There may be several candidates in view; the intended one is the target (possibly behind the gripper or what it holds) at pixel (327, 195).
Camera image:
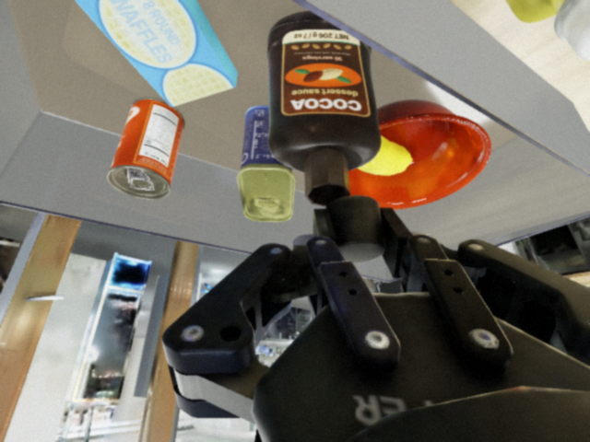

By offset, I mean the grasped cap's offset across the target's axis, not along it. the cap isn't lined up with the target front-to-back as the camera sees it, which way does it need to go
forward, toward the camera
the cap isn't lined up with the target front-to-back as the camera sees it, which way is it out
back, away from the camera
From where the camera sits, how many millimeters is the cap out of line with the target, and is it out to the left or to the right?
12.3 mm, to the right
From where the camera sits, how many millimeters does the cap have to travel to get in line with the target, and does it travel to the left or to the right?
12.3 mm, to the left
